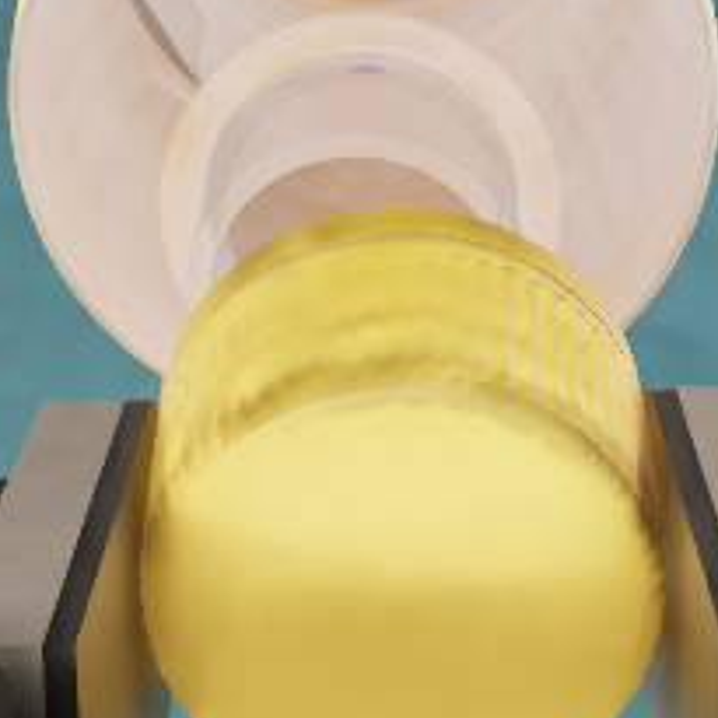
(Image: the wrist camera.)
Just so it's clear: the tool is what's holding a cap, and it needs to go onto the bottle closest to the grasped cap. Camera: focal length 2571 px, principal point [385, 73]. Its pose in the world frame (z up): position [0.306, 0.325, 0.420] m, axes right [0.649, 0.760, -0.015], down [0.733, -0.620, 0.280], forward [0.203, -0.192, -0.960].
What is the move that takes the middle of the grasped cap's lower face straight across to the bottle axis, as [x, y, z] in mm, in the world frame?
[-0.9, -3.8, 0.0]
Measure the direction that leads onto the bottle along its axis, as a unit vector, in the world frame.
[0.00, 0.00, -1.00]
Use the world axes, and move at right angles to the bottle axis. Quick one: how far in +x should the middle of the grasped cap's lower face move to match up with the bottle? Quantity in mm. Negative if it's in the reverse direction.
-1
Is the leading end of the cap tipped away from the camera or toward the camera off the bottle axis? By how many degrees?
toward, 6 deg
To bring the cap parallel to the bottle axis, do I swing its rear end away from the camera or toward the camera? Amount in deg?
toward, 6 deg
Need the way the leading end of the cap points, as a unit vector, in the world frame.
[-0.09, 0.06, -0.99]
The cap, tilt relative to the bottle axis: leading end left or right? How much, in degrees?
left, 1 deg
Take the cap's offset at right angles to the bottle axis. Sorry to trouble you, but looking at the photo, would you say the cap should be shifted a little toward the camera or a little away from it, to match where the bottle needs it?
away
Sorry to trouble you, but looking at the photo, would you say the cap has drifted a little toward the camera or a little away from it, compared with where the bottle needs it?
toward
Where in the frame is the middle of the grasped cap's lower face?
[401, 426]
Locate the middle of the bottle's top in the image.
[356, 298]
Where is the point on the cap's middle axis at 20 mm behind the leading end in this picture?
[403, 606]
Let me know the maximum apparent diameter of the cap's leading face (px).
482 px
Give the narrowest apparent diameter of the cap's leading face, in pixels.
419 px
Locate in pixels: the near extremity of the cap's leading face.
[412, 207]
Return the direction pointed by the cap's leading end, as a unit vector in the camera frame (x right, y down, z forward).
[0.00, -0.38, 0.93]
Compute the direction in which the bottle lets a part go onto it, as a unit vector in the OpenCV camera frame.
[0.01, -0.28, 0.96]
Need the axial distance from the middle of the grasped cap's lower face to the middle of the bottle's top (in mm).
27 mm
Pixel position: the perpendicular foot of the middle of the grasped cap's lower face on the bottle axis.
[345, 451]
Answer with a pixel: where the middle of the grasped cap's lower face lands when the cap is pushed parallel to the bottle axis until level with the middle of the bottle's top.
[404, 276]
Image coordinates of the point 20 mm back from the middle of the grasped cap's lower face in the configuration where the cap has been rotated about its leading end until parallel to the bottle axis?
[397, 573]
